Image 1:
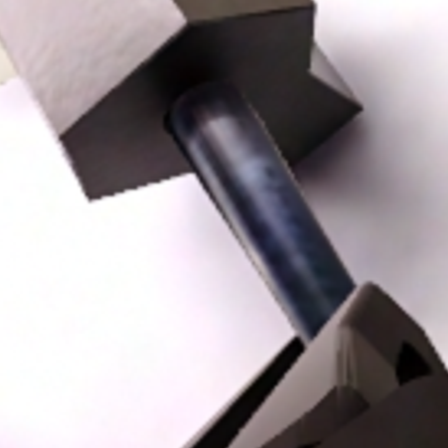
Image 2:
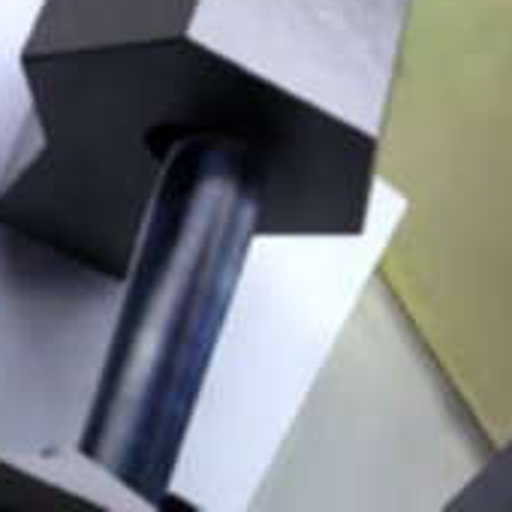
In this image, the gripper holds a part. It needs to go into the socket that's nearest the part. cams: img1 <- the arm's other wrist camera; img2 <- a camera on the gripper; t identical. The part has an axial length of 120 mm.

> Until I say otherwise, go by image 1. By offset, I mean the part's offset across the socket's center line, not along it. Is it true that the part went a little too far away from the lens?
No
